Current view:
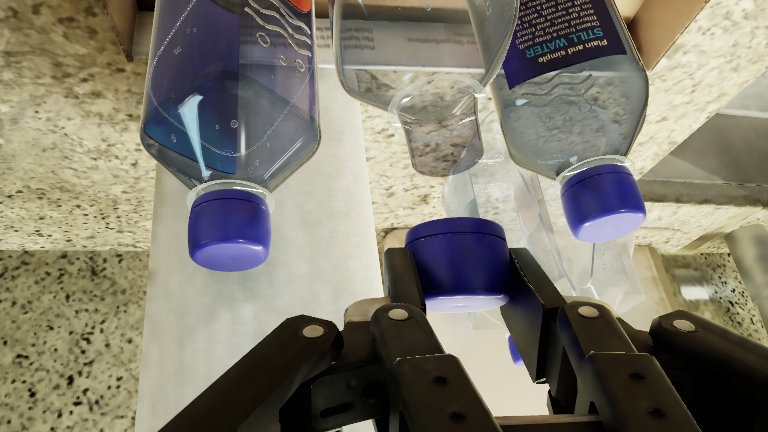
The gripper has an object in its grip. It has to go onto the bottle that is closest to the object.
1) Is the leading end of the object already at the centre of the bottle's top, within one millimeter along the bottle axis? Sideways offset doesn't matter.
no
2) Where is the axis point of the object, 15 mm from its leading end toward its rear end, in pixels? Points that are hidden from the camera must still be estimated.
(457, 281)
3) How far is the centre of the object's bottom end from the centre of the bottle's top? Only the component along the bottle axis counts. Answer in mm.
24.7 mm
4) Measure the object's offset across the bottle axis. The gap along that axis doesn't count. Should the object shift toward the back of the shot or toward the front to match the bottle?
Toward the front
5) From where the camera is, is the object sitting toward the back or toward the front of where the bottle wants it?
back
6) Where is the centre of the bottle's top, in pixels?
(447, 157)
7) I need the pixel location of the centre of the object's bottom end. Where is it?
(454, 232)
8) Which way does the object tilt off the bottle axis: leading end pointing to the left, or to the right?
right
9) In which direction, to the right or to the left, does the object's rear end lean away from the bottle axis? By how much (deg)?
left, 7.5°
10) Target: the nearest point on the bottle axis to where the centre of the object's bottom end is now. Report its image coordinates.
(461, 227)
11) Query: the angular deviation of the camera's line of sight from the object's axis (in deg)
73.0°
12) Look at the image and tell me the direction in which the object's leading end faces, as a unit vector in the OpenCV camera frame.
[-0.02, -0.95, 0.32]
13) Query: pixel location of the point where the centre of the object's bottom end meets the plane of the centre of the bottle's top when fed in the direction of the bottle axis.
(440, 162)
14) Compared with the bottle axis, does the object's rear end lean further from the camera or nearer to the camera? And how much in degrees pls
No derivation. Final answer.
further, 8.1°
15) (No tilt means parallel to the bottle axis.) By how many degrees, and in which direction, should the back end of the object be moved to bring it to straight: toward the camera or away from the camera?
8.1°, toward the camera
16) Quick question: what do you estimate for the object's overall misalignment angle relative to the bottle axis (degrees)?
11.0°
